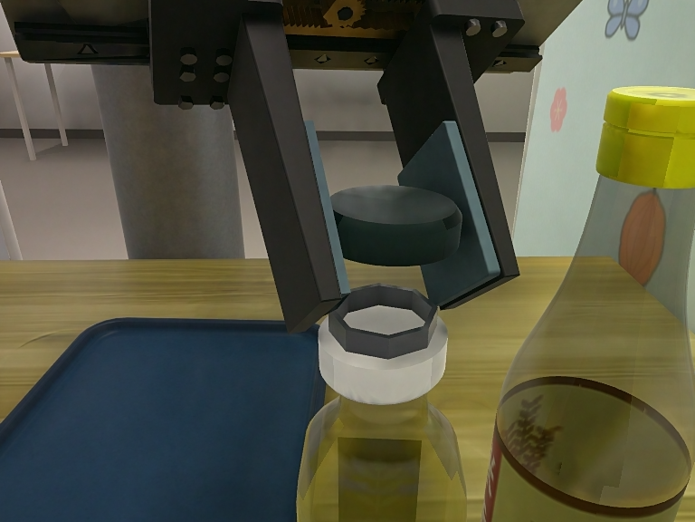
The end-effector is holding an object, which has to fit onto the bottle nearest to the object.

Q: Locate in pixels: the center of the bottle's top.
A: (383, 308)

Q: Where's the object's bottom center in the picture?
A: (388, 240)

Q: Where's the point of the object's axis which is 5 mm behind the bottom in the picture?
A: (390, 219)

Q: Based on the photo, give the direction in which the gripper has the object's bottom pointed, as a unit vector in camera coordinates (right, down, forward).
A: [-0.06, 0.91, 0.41]

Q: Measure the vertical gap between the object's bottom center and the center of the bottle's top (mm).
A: 19 mm

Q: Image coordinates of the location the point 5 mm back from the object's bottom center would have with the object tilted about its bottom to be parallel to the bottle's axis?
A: (389, 219)

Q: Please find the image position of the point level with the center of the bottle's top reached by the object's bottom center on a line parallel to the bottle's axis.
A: (386, 312)

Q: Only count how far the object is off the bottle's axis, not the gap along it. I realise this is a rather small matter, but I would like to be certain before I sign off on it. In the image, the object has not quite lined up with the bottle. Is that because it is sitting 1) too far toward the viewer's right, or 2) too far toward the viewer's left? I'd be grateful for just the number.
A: 1

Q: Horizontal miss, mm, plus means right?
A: 1 mm

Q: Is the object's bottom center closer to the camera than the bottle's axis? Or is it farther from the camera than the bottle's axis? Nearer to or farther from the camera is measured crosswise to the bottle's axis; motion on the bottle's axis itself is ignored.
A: Closer

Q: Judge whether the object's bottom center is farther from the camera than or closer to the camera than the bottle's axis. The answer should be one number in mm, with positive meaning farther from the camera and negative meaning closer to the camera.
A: -2

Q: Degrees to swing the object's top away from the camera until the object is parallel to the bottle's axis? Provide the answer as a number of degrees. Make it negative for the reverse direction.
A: -1
